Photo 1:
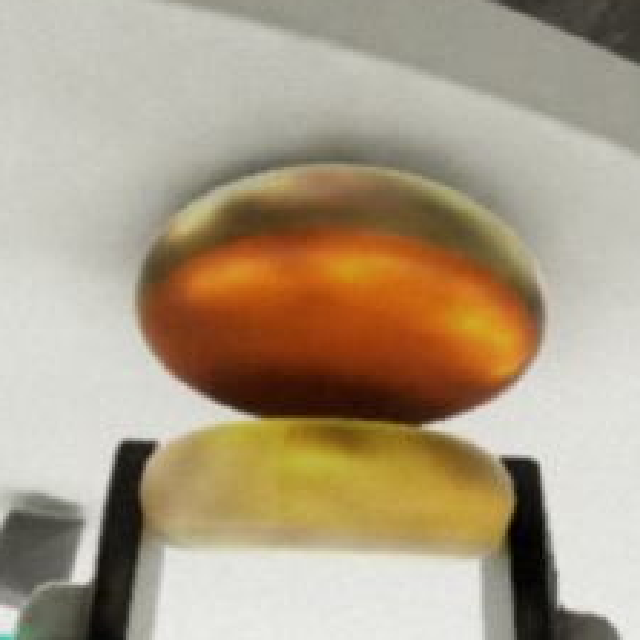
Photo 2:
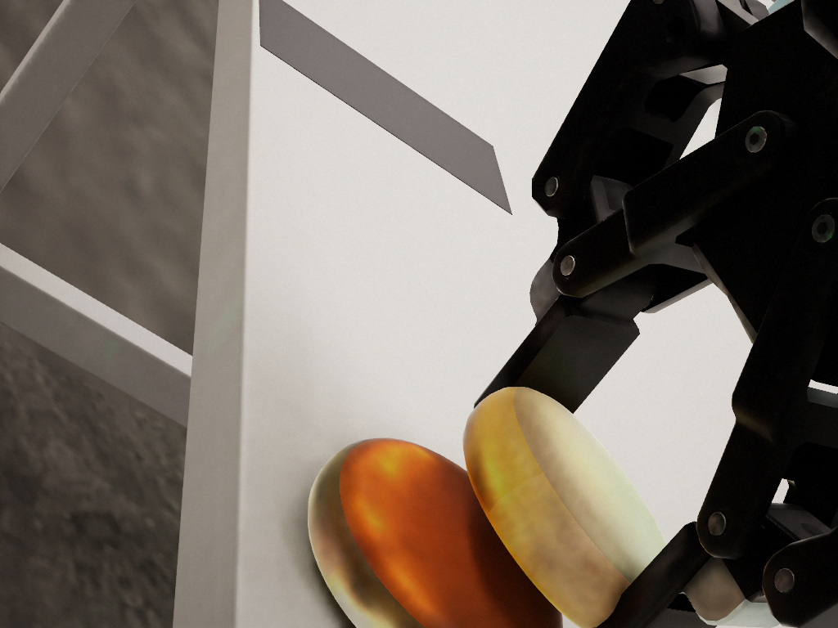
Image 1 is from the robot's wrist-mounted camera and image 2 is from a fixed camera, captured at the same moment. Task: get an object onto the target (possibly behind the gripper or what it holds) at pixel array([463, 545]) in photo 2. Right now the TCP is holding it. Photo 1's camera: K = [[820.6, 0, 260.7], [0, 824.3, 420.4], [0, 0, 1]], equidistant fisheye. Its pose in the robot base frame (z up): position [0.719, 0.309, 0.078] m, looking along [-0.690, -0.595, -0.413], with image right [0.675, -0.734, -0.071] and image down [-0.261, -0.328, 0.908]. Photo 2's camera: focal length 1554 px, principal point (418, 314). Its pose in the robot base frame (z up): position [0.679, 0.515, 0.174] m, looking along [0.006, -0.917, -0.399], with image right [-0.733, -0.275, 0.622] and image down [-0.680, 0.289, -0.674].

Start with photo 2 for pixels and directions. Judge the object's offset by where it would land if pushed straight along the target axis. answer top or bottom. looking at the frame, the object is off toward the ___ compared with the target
bottom

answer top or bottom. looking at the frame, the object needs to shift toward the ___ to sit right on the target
top

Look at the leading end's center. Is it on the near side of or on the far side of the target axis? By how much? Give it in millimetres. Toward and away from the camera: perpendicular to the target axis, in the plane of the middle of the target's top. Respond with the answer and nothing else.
14 mm to the far side

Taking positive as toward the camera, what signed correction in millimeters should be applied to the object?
+14 mm

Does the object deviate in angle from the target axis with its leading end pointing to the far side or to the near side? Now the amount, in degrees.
10° to the near side

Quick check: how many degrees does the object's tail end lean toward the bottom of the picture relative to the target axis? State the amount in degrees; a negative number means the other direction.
7
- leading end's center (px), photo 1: (333, 447)
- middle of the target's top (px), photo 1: (335, 362)
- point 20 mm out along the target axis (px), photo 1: (331, 482)
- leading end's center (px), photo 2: (537, 537)
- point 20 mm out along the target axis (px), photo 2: (524, 485)
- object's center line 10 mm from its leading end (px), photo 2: (573, 510)
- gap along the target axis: 7 mm
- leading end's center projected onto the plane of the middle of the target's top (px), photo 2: (516, 557)
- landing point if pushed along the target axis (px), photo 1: (335, 409)
